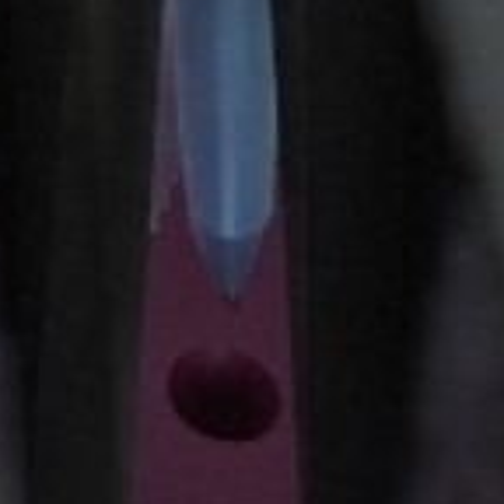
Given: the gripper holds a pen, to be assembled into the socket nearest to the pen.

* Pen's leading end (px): [233, 309]
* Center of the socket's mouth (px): [224, 393]
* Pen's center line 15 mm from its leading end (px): [224, 142]
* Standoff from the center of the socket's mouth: 8.5 mm
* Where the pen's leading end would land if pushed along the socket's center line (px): [208, 386]
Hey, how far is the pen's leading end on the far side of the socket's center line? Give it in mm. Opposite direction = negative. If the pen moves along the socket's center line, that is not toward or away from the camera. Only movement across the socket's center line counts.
+0.1
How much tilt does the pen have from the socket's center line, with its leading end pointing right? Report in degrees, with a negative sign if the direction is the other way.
+16
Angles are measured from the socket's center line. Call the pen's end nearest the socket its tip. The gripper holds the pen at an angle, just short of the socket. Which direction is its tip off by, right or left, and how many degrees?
Right, 16 degrees
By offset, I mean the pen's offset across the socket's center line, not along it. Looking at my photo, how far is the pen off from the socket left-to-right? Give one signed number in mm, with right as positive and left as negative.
-1.3 mm
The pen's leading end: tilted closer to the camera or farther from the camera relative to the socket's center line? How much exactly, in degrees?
1° closer
